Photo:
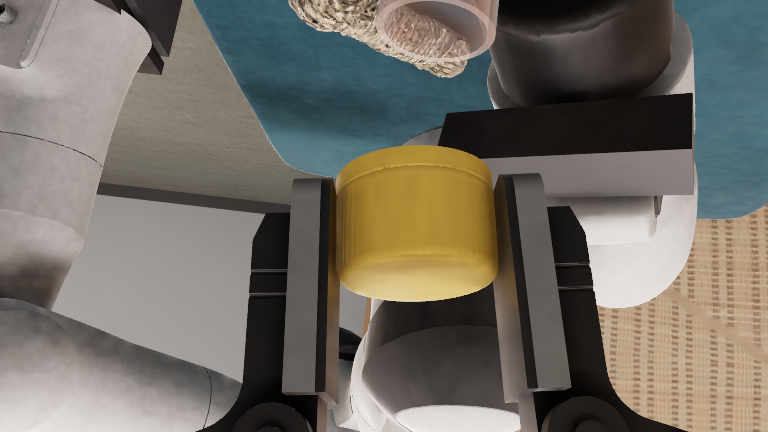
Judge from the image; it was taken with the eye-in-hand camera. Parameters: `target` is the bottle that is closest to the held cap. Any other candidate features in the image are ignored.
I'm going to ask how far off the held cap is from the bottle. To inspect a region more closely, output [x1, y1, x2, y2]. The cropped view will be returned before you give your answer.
[220, 0, 620, 400]
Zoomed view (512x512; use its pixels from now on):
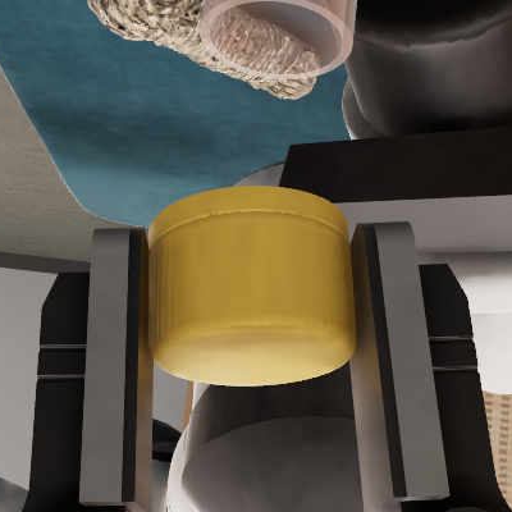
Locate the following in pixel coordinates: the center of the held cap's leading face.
[248, 234]
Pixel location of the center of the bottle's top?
[275, 41]
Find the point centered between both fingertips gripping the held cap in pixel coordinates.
[251, 290]
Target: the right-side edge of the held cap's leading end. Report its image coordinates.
[347, 233]
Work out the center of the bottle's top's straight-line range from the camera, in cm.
14.1 cm
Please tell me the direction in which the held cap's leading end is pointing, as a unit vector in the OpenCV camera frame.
[-0.01, -0.92, 0.39]
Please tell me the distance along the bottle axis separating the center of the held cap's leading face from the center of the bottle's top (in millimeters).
33.7 mm
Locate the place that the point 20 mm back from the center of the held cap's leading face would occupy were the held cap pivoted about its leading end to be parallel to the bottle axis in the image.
[232, 362]
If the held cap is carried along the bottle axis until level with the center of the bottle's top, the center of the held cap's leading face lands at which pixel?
[271, 40]
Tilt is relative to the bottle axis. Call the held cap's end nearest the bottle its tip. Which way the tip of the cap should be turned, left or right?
It should be turned to the right.
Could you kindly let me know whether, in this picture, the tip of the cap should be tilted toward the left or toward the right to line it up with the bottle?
The tip should be tilted toward the right.
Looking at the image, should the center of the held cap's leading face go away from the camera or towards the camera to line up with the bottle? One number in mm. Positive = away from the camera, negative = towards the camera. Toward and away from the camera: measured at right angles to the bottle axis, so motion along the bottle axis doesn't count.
0.1
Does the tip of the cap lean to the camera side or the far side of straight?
It leans to the far side, by 8°.
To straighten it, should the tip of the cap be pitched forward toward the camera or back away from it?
The tip should be pitched forward toward the camera.
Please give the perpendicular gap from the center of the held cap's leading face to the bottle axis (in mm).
0.6 mm
